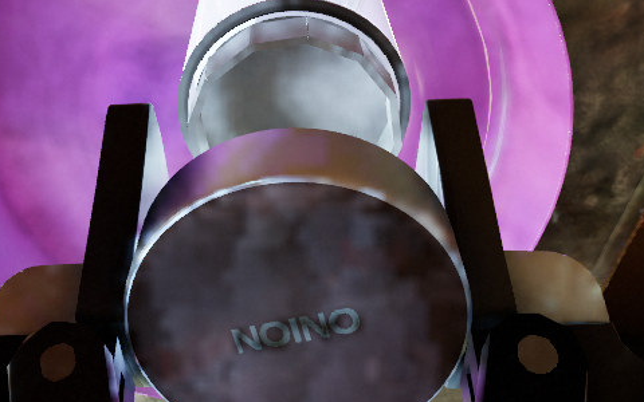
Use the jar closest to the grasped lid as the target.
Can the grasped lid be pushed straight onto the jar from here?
Yes. It's lined up and straight, so slide it straight on.
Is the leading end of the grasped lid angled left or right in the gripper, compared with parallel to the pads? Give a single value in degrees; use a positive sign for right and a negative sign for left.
0
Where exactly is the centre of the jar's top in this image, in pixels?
[294, 136]
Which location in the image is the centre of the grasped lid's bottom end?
[296, 267]
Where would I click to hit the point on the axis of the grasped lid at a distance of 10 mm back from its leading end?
[296, 314]
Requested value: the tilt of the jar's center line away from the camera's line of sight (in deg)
28°
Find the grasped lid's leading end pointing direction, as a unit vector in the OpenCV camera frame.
[0.03, -0.47, 0.88]
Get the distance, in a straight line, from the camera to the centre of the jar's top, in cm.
14.7 cm
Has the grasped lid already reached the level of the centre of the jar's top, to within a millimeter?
no
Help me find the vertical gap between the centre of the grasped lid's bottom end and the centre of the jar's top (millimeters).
36.5 mm
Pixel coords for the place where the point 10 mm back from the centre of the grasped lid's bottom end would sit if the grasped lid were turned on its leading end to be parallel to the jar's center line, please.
[297, 315]
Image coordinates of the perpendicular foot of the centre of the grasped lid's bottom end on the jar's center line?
[300, 263]
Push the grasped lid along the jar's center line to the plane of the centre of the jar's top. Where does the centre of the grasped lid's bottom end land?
[291, 140]
